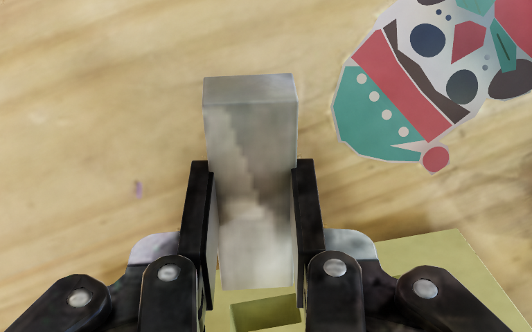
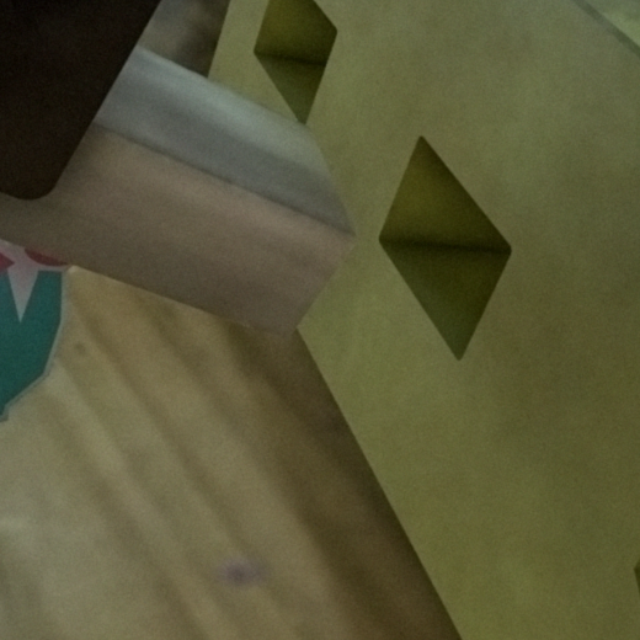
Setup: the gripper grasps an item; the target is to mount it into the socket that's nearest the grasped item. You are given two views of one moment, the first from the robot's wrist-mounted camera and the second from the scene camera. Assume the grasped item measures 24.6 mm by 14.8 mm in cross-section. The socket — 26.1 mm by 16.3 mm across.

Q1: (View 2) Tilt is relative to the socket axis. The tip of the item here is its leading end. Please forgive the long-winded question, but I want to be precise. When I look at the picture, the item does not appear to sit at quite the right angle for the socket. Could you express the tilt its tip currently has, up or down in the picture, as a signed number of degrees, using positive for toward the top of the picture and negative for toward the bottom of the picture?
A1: -15°
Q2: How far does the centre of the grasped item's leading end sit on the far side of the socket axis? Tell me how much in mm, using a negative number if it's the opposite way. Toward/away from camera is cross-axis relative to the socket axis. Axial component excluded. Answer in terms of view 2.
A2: 0.1
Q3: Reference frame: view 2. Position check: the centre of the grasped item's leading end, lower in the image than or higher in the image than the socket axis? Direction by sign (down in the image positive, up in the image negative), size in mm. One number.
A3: -0.1
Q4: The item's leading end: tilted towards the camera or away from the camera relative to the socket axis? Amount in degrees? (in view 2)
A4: Away, 1 deg
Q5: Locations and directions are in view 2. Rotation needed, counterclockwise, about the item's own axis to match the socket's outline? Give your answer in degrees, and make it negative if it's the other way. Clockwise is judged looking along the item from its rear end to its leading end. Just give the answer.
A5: 1
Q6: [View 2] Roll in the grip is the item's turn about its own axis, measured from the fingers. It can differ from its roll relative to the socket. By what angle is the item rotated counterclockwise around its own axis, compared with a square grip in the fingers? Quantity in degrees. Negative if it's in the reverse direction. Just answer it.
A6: 3
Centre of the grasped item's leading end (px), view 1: (256, 272)
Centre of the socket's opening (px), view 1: (264, 313)
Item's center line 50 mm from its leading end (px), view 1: (252, 162)
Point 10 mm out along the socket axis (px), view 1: (260, 291)
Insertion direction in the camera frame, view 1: [0.16, 0.89, 0.43]
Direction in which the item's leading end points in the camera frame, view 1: [0.01, 0.78, 0.63]
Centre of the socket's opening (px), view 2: (439, 244)
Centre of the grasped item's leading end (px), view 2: (300, 229)
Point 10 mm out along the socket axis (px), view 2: (367, 237)
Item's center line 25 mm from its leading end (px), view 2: (95, 144)
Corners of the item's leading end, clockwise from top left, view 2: (311, 126), (361, 239), (288, 343), (249, 221)
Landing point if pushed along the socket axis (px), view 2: (438, 242)
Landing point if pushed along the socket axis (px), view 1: (265, 313)
